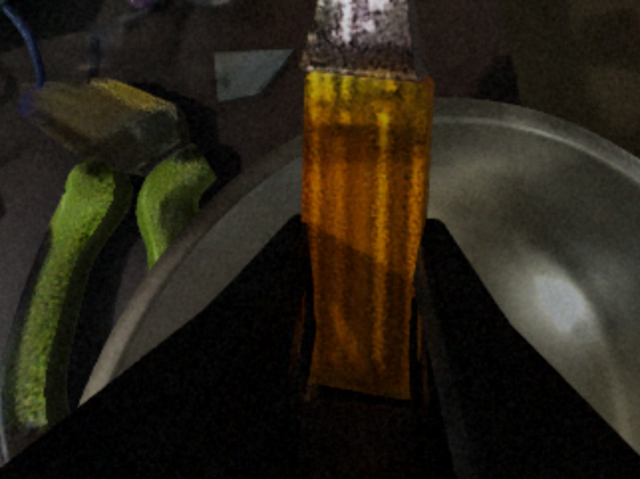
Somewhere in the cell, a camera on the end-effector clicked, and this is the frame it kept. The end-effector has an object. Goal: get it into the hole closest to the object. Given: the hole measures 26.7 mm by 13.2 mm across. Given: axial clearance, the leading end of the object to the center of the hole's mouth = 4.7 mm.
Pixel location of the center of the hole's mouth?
[376, 379]

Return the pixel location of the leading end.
[357, 373]

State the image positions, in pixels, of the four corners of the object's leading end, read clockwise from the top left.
[315, 343], [414, 365], [406, 407], [297, 381]

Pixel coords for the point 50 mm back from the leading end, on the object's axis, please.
[375, 140]

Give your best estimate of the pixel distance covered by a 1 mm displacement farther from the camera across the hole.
3.5

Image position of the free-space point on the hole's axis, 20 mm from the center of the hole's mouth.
[382, 291]

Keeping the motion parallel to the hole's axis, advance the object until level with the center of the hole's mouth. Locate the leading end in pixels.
[356, 394]

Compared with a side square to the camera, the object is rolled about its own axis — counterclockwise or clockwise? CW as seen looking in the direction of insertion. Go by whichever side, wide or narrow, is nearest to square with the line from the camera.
clockwise

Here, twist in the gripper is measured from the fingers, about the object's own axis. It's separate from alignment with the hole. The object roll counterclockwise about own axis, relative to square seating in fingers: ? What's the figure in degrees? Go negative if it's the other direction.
-11

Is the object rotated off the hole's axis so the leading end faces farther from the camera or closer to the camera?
farther

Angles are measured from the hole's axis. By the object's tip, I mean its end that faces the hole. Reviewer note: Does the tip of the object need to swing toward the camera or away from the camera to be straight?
The tip needs to swing 3° toward the camera.

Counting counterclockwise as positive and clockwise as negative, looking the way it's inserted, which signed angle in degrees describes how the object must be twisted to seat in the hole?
8°

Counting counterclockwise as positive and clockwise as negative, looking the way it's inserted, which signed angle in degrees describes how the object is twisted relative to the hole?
-8°

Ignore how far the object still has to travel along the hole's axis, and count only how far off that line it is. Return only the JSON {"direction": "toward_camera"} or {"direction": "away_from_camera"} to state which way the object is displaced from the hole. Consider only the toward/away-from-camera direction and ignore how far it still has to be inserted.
{"direction": "toward_camera"}

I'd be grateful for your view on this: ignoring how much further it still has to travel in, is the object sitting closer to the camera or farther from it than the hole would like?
closer
